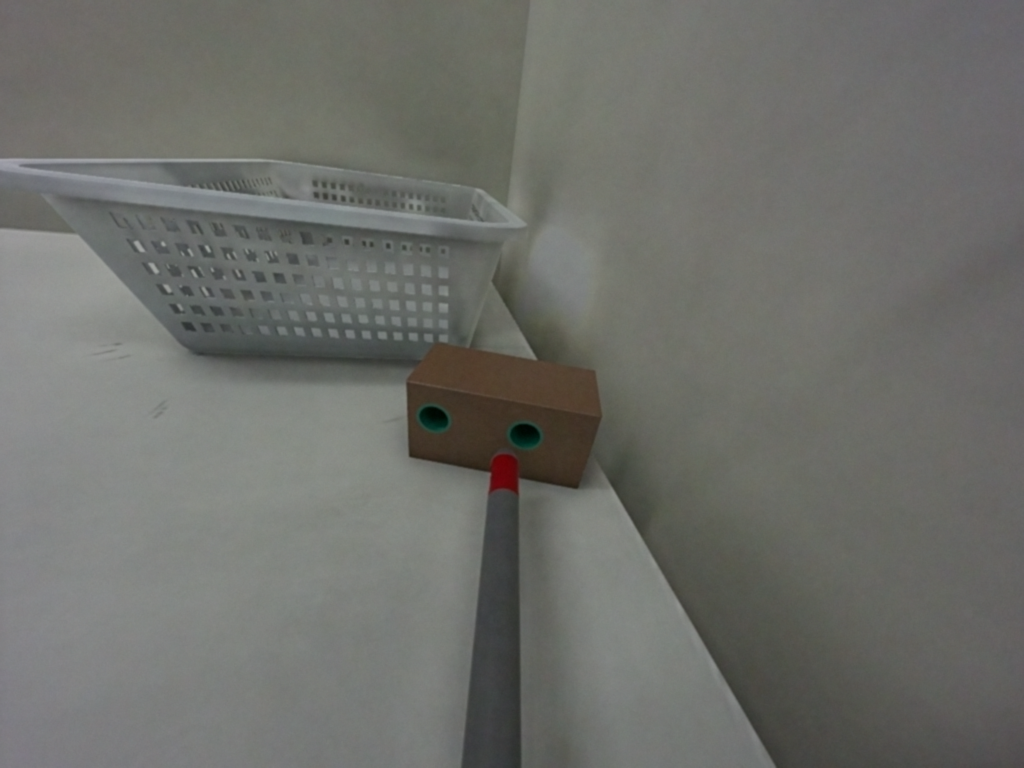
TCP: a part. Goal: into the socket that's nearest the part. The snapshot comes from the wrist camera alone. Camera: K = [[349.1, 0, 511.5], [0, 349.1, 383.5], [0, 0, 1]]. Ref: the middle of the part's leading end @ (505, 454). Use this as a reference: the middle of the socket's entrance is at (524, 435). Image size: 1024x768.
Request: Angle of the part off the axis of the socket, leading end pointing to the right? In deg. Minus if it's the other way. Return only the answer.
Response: -6
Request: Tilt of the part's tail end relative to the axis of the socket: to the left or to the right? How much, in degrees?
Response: Right, 6°
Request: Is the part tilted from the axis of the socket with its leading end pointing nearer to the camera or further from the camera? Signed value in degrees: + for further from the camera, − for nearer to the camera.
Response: 4
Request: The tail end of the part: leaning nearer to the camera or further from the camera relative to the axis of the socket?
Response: Nearer
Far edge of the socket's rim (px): (522, 447)
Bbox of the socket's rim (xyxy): [510, 423, 540, 447]
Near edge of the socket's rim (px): (527, 423)
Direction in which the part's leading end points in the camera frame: [0.01, -0.46, 0.89]
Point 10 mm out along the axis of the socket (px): (522, 449)
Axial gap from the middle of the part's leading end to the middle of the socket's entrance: 14.3 mm
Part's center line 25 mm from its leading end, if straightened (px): (495, 499)
